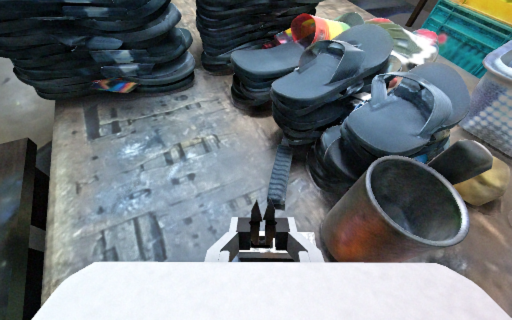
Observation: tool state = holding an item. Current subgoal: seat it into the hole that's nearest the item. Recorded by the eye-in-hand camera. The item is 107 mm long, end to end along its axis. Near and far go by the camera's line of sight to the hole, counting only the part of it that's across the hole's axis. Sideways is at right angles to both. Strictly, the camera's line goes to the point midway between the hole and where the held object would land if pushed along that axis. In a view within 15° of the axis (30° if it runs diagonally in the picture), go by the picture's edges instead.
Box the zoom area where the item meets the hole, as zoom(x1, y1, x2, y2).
zoom(210, 200, 310, 300)
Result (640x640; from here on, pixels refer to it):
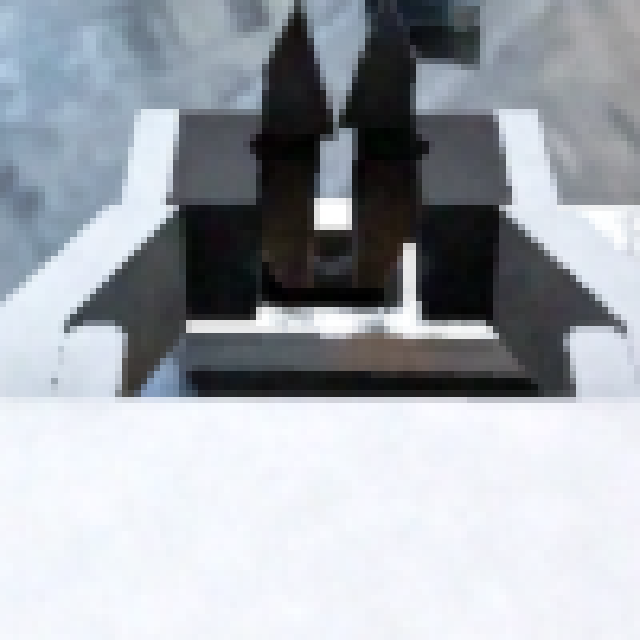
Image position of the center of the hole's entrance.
(331, 267)
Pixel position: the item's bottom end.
(330, 277)
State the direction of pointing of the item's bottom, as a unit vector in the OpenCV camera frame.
[0.01, 0.58, 0.82]
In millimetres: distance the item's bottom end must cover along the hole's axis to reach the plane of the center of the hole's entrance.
Unclear from this far: probably 0 to 8 mm. A closer look would settle it.
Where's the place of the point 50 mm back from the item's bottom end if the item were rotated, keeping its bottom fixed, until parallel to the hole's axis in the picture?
(367, 178)
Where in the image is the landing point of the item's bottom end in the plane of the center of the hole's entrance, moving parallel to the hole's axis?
(329, 282)
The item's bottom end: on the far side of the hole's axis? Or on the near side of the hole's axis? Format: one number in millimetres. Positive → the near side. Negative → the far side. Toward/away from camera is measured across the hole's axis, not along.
2.2
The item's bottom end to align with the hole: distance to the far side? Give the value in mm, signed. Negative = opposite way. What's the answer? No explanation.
2.2
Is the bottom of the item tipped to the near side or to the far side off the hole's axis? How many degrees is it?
Far side, 2.1 degrees
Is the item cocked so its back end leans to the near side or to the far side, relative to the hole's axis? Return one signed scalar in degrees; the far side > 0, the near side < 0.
-2.1
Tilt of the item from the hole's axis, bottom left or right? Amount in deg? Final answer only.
Right, 4.4 degrees
